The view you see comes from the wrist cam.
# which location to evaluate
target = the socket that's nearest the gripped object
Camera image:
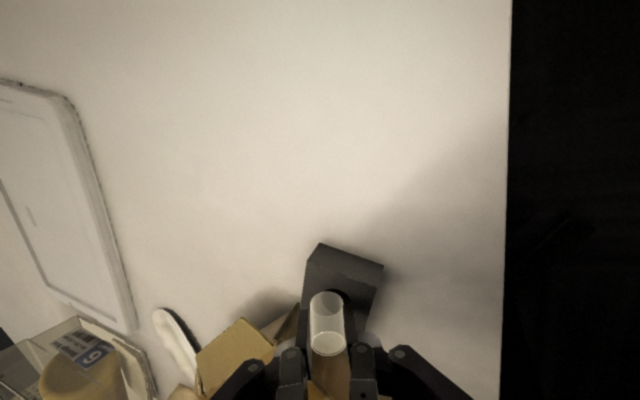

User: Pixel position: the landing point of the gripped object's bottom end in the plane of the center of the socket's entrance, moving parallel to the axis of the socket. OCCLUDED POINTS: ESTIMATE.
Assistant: (330, 297)
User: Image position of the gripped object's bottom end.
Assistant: (326, 304)
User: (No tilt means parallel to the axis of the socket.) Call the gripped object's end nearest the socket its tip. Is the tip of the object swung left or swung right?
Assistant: It's swung left.
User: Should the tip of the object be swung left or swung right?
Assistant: It should be swung right.
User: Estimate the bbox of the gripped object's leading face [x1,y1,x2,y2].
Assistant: [310, 291, 343, 316]
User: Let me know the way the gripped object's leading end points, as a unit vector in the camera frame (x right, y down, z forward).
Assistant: [-0.01, -0.41, 0.91]
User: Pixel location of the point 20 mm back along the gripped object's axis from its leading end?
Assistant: (327, 327)
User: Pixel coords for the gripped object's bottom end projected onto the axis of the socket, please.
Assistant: (333, 309)
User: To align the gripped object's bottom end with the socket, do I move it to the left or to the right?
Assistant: Right
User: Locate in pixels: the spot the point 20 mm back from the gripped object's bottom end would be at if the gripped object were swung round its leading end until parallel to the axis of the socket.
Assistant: (316, 325)
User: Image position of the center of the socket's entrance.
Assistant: (336, 302)
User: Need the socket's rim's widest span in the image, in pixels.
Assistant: 34
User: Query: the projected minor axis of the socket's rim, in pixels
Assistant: 23
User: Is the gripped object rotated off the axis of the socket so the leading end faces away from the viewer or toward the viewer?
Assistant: Away
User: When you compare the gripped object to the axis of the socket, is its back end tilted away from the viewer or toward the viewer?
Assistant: Toward
